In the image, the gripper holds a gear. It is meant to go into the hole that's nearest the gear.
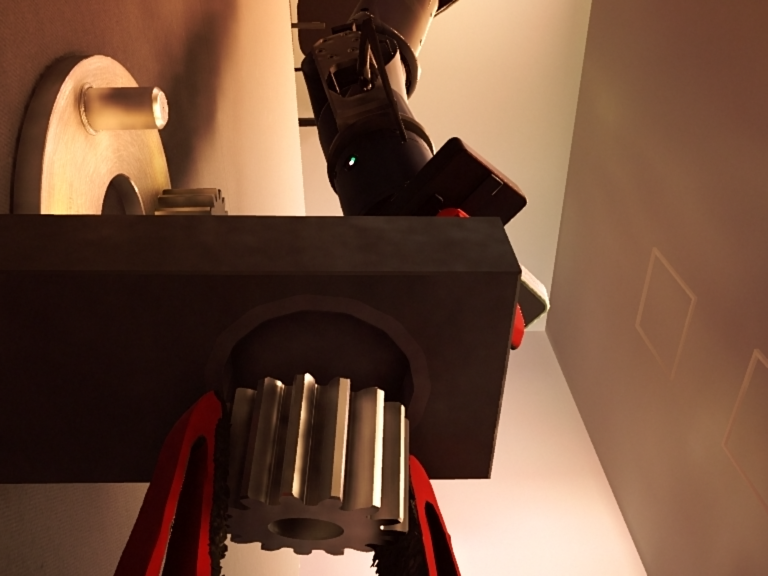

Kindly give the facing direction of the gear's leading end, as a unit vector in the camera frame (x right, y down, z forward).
[0.03, -0.81, 0.59]
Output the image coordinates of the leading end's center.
[317, 417]
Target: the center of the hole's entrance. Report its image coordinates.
[318, 389]
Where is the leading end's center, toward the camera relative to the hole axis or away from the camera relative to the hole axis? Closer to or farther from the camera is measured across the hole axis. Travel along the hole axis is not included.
toward
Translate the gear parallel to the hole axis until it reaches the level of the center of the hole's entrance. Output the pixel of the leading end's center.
[319, 387]
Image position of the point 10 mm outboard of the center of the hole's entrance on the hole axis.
[316, 417]
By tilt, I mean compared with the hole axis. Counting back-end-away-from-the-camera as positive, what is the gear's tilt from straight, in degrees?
22.4 degrees
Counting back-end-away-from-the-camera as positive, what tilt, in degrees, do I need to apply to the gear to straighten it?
-22.4 degrees
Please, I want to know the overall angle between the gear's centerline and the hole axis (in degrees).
22.4
